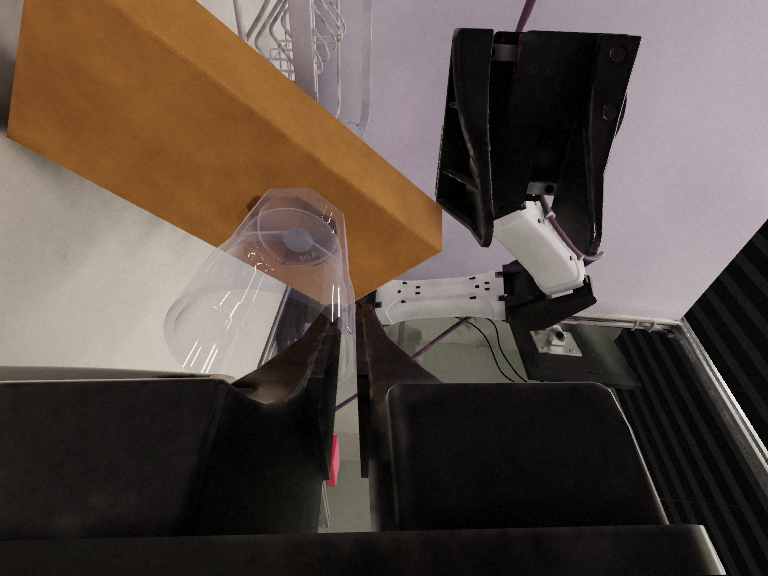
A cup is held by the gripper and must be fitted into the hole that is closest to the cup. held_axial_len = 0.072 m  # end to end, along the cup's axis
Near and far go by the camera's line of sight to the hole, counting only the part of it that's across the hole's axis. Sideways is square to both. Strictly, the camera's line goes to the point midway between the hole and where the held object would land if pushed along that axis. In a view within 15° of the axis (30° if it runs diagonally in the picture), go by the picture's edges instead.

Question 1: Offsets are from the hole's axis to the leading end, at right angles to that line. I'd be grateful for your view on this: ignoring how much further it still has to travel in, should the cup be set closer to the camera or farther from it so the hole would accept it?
farther

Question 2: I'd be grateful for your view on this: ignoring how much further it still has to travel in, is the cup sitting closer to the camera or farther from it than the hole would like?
closer

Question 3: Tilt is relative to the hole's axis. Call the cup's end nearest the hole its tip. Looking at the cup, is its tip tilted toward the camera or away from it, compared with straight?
away

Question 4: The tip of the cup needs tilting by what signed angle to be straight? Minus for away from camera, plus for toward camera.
+12°

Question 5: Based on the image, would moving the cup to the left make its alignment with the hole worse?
No

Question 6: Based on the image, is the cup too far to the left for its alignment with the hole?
No
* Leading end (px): (299, 230)
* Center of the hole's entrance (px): (289, 234)
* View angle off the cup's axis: 36°
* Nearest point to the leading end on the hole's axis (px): (286, 245)
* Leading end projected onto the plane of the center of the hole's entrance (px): (302, 219)
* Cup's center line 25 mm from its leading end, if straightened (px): (287, 271)
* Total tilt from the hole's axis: 12°
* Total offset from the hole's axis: 14.1 mm
